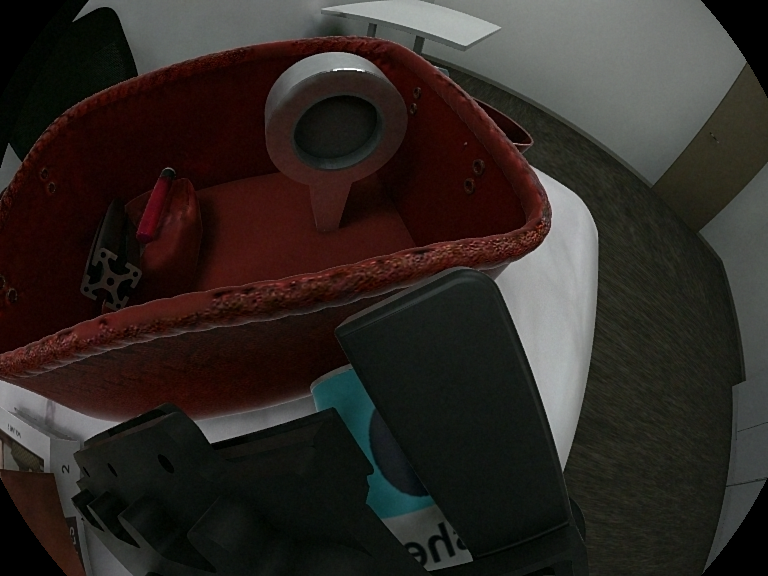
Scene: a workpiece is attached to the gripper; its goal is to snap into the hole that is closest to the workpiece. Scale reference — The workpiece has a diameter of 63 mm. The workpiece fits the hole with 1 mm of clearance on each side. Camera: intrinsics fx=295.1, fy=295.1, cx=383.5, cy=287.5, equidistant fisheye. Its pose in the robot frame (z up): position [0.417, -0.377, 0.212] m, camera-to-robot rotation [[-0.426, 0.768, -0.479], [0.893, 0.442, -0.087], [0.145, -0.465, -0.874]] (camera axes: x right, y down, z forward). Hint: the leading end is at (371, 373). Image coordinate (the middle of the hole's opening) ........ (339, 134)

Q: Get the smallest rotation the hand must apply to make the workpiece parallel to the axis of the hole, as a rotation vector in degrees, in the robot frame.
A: [-2, 2, 0]
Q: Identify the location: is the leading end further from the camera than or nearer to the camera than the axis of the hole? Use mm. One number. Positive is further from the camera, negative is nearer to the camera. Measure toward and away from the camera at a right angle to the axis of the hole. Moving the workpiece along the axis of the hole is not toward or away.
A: +20.1
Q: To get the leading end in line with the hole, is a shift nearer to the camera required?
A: Yes
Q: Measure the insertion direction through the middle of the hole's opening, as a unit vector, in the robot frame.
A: [-0.73, -0.69, 0.00]
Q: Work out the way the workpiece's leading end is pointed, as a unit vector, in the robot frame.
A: [-0.73, -0.68, -0.05]
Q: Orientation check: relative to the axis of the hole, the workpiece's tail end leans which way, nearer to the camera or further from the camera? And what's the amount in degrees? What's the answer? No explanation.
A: 2.8 degrees nearer
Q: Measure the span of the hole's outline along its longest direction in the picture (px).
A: 91
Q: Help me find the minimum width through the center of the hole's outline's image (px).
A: 71
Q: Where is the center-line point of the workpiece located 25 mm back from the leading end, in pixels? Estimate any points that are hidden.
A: (387, 420)
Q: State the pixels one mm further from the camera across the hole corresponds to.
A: 1.1
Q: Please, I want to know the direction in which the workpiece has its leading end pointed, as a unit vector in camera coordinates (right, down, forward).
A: [-0.30, -0.84, 0.45]
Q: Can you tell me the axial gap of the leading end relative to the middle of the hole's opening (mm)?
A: 158.2
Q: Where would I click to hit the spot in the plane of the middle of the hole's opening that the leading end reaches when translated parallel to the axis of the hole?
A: (313, 165)
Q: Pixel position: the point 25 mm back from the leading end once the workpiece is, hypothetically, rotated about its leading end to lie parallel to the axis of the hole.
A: (387, 420)
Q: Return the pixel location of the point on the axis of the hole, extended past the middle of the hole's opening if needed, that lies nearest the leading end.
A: (420, 349)
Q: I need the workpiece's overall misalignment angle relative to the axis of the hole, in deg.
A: 2.8
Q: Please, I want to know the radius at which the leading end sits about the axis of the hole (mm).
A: 32.2
